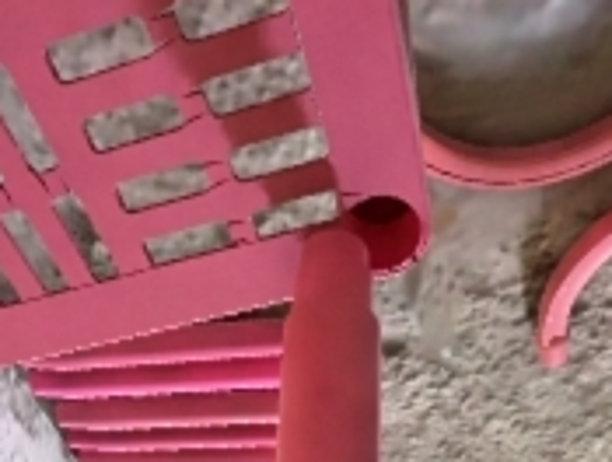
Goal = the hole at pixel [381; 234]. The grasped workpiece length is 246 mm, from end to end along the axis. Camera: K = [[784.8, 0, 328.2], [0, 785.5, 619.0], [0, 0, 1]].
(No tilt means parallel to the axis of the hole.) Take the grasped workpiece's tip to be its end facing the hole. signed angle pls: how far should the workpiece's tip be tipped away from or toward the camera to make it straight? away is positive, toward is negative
+11°
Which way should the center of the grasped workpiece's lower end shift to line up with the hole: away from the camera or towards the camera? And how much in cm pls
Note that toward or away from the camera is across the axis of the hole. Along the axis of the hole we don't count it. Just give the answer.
Towards, 0.28 cm
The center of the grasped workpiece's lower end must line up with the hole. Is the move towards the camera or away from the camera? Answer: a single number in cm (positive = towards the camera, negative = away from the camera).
0.28
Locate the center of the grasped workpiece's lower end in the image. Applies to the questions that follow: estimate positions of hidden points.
(334,256)
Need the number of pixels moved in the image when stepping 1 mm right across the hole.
3.8
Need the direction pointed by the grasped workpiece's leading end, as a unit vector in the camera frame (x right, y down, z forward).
[0.03, -0.94, 0.35]
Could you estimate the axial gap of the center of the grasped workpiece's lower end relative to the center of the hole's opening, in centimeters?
0.50 cm
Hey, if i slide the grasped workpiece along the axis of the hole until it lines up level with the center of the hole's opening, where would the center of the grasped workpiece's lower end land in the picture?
(334,245)
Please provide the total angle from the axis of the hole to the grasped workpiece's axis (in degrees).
11°
